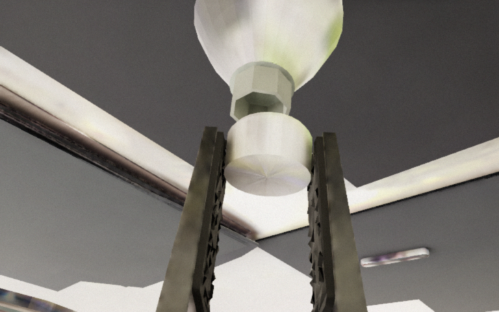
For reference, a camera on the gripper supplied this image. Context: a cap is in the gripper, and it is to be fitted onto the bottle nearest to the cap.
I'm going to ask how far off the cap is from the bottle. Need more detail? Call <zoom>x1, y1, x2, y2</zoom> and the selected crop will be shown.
<zoom>200, 50, 360, 210</zoom>
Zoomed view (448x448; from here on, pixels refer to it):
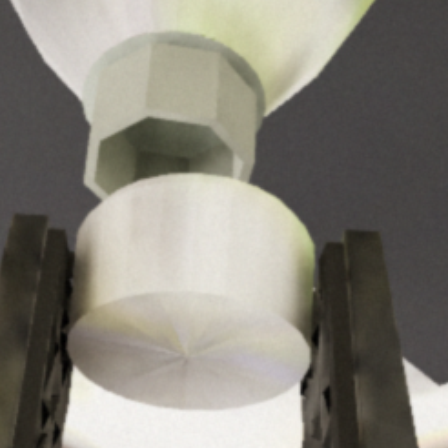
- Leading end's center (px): (195, 239)
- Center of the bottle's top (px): (168, 171)
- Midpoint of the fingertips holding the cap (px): (191, 294)
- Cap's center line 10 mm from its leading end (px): (190, 309)
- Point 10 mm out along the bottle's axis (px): (163, 228)
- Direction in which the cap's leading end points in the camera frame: [0.08, -0.85, 0.53]
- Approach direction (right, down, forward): [0.08, -0.79, 0.60]
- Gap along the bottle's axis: 15 mm
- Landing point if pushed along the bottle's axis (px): (201, 152)
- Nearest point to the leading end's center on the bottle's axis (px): (160, 258)
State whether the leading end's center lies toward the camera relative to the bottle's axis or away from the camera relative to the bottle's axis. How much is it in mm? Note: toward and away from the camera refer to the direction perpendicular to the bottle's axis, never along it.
4 mm toward
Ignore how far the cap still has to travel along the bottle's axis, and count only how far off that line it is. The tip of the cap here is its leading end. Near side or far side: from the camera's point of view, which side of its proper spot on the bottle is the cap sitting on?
Near side
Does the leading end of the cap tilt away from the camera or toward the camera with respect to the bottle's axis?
Toward
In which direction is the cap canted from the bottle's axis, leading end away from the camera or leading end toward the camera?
Toward
